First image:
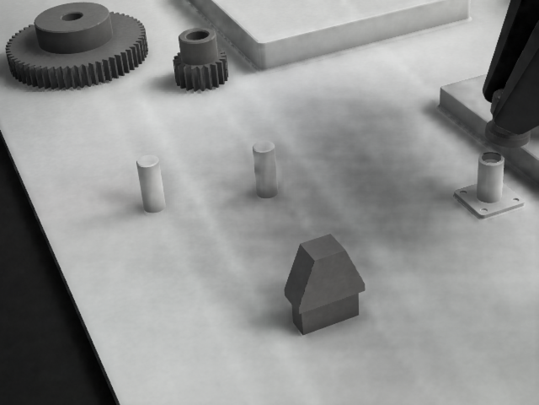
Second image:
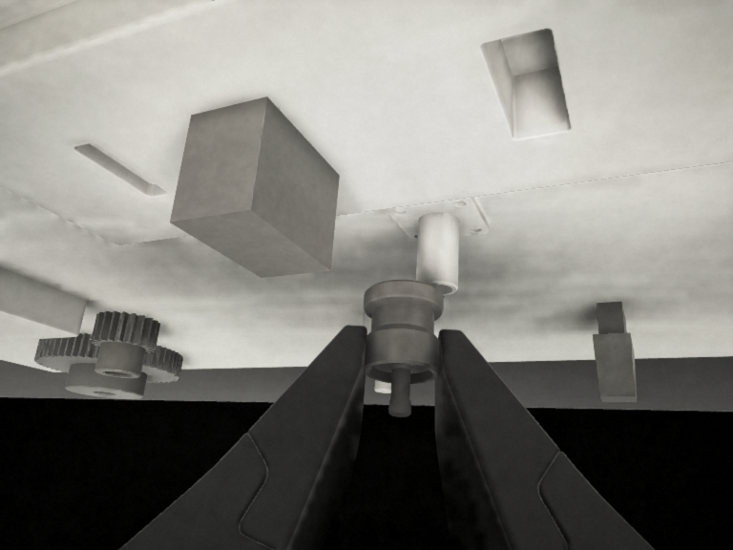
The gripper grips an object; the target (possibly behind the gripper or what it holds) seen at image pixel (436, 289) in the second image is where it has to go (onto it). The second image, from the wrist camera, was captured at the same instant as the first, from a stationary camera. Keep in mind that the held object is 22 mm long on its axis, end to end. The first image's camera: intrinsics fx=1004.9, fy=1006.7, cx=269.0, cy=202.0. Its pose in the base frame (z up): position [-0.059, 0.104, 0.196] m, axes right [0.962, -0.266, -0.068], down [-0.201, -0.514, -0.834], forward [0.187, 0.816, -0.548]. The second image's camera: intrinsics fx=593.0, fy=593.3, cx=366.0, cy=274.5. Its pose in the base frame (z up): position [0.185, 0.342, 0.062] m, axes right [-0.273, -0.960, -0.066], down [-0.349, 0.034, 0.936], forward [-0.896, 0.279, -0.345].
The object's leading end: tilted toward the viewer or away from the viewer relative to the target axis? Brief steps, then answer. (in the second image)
If it were straight, the object would be seen about 72° from end-on
It's seen about 66° from end-on
Its back end leans 72 - 66 = 6° toward the viewer, so its leading end points away from the viewer
=> away

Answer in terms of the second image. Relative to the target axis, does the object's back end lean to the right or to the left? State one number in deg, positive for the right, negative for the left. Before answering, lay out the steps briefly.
Leading end at x=403, y=295
20 mm back along its center line: x=400, y=402
If it were straight, that would be at x=398, y=404
The difference has a component of 1.9 px to the right
At about 5.79 px/mm, that's 1.9 / 5.79 = 0.3 mm
Its back end leans asin(0.3 / 20) = 1° that way, so its leading end points to the left
=> 1

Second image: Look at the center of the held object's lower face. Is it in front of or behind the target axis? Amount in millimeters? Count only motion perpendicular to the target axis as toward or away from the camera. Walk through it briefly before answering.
The second image: leading end at x=403, y=295, target at x=436, y=289
The first image: leading end at x=506, y=137, target at x=491, y=158
Let g be the gap along the axis, d the offset away from the second image's camera, and s the offset to the right in the second image
s ≈ -6.3 mm
In the second image it looks 1.3 mm out along the axis: 0.95 g + 0.33 d + 0.01 s = 1.3
In the first image it looks 4.5 mm across the axis (right is positive): -0.96 d + 0.28 s = 4.5
Solving: g = 3.7 mm, d = -6.5 mm
=> in front, 6.5 mm
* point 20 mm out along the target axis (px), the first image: x=494, y=103
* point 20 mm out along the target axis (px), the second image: x=434, y=391
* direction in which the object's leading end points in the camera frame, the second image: [0.06, -0.90, 0.44]
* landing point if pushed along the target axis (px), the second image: x=404, y=277
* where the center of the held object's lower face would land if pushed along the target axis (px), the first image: x=506, y=146

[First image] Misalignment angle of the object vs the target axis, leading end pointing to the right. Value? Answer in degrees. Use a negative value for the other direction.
-6

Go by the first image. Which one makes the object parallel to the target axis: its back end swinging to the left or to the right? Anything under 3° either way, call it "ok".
left
